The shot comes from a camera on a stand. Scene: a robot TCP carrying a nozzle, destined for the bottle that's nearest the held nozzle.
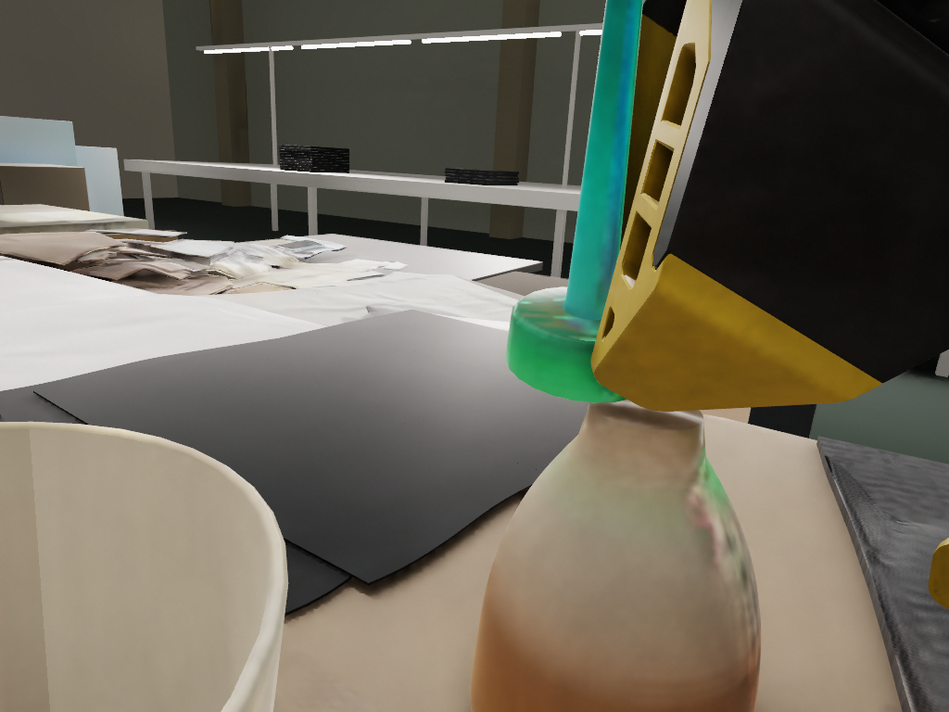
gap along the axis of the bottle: 9 mm
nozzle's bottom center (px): [581, 366]
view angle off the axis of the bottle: 70°
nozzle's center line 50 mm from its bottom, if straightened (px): [608, 113]
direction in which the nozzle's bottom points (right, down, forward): [-0.06, 0.89, 0.45]
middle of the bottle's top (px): [645, 408]

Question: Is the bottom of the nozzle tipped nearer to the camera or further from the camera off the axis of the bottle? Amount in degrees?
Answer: further, 9°

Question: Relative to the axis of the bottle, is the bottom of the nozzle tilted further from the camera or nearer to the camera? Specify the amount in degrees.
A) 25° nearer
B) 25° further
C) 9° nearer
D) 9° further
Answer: D
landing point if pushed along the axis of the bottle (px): [576, 408]
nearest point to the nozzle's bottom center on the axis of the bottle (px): [651, 367]

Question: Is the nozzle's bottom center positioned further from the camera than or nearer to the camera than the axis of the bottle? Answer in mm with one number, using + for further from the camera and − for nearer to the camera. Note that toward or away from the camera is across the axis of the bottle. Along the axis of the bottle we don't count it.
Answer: -6

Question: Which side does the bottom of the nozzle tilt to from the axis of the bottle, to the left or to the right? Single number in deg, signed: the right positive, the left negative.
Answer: -2
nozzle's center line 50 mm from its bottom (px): [618, 113]
